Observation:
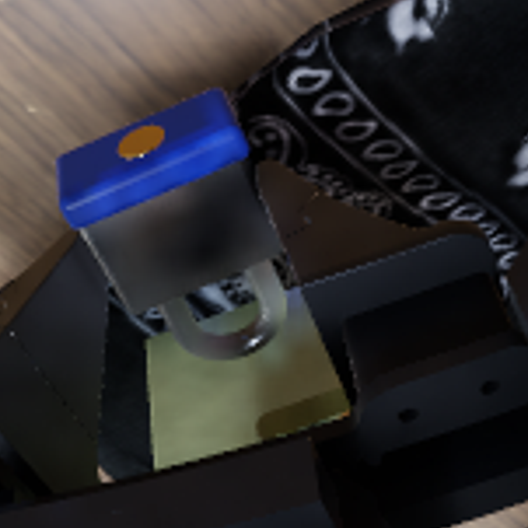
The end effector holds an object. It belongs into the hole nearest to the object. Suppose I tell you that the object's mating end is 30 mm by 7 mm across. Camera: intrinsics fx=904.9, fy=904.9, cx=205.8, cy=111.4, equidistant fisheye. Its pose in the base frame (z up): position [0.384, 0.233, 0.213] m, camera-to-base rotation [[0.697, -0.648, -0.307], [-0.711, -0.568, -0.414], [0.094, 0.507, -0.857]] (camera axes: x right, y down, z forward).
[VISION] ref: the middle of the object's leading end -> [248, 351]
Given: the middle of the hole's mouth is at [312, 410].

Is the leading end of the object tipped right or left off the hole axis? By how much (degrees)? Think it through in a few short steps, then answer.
Leading end at [248, 351]
50 mm back along its center line: [176, 211]
If it were straight, that would be at [173, 214]
The difference has a component of 3.5 px right
At about 4.39 px/mm, that's 3.5 / 4.39 = 0.8 mm
Its rear end leans asin(0.8 / 50) = 1° that way, so its leading end points left
Final answer: left, 1°

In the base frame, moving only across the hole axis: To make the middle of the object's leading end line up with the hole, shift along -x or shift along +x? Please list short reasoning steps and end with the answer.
Move right ≈ 7.7 mm, along [0.89, -0.40, -0.20]
Move farther from the camera ≈ -12.5 mm, along [-0.19, 0.08, -0.98]
x: 7.7 × 0.89 + -12.5 × -0.19 = 9.2 mm
Final answer: +x

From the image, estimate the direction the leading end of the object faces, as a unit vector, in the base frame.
[-0.42, -0.91, 0.01]

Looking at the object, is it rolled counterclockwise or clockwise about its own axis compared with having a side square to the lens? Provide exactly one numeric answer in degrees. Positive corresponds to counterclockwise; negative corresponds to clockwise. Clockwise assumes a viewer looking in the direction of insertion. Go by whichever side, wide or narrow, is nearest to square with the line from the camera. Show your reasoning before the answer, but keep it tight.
Across its leading end, its midline runs from [225, 361] to [270, 342]
Square to the camera, that would run from [226, 362] to [270, 340]
So it's rolled about 6° clockwise
Final answer: -6

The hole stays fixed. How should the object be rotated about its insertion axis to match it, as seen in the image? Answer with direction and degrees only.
clockwise 6 degrees

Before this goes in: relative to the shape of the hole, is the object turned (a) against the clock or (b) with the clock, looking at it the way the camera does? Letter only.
a

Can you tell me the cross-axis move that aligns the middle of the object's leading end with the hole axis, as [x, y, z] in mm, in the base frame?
[9.2, -4.1, 10.7]

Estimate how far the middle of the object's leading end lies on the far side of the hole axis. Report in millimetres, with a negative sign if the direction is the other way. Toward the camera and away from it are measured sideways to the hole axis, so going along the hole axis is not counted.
12.5

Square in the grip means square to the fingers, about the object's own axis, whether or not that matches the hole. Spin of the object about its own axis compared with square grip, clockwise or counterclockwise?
counterclockwise

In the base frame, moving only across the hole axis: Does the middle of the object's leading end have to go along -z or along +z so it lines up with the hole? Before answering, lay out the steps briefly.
Move right ≈ 7.7 mm, along [0.89, -0.40, -0.20]
Move farther from the camera ≈ -12.5 mm, along [-0.19, 0.08, -0.98]
z: 7.7 × -0.2 + -12.5 × -0.98 = 10.7 mm
Final answer: +z

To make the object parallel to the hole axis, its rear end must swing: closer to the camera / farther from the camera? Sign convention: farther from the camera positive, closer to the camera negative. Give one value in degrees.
0

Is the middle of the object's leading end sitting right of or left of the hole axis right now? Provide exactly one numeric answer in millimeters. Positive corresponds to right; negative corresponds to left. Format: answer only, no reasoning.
-7.7

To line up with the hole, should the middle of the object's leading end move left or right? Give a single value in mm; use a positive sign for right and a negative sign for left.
7.7
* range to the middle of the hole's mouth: 24.4 cm
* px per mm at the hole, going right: 3.8
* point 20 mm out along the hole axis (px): [289, 365]
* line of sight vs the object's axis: 45°
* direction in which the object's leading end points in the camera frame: [0.35, 0.79, 0.49]
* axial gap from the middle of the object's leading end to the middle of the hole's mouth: 18.5 mm
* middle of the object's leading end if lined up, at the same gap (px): [291, 368]
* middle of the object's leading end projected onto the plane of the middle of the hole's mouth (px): [270, 392]
